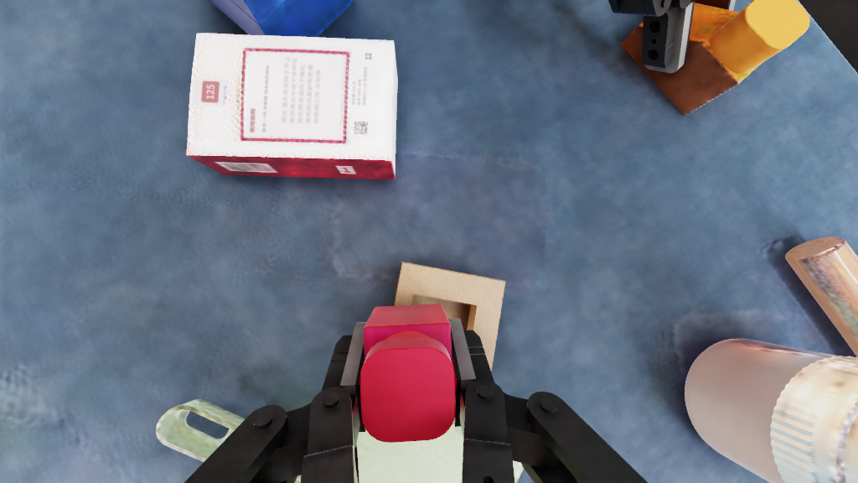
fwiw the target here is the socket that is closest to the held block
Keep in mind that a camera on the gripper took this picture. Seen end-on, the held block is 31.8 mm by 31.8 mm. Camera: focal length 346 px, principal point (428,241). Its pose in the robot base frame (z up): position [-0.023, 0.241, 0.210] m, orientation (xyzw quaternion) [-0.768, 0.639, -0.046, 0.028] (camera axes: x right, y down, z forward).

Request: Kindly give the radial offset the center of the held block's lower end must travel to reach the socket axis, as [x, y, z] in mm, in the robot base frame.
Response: [4.4, -13.8, 0.0]
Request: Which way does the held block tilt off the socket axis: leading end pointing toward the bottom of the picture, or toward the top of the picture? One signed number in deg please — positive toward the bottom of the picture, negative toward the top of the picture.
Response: -6.4
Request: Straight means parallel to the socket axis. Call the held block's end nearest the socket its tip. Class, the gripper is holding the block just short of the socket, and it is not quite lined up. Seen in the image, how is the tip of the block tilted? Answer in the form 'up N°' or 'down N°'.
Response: up 6.4°
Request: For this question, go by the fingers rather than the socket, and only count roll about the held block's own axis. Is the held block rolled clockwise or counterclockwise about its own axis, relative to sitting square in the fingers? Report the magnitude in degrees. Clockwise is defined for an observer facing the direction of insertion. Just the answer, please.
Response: Counterclockwise, 0.7 deg
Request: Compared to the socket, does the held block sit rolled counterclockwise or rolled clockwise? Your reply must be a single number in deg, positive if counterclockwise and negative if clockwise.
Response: 12.9
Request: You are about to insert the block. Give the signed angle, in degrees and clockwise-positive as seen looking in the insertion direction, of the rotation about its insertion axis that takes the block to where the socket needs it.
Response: +12.9°
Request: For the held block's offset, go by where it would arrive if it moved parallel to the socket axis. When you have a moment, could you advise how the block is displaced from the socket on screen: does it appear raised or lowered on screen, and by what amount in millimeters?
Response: Lowered, 1.9 mm
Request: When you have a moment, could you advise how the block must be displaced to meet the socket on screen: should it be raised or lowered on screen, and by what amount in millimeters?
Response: Raised, 1.9 mm
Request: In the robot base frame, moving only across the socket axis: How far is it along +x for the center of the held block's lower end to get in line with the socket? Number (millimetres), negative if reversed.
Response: 4.4
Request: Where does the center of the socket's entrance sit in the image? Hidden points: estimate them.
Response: (439,332)
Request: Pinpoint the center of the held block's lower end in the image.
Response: (409,338)
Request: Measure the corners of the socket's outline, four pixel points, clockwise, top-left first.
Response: (412,293), (477,305), (466,372), (400,360)
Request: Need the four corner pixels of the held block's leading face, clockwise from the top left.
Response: (374,306), (441,303), (444,370), (377,374)
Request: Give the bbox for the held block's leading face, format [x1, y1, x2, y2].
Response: [374, 303, 444, 374]
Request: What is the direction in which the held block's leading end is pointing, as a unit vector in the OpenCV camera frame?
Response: [-0.05, -0.01, 1.00]
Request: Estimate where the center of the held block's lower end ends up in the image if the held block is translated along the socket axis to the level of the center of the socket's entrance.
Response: (409,336)
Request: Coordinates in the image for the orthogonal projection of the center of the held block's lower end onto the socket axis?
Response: (439,334)
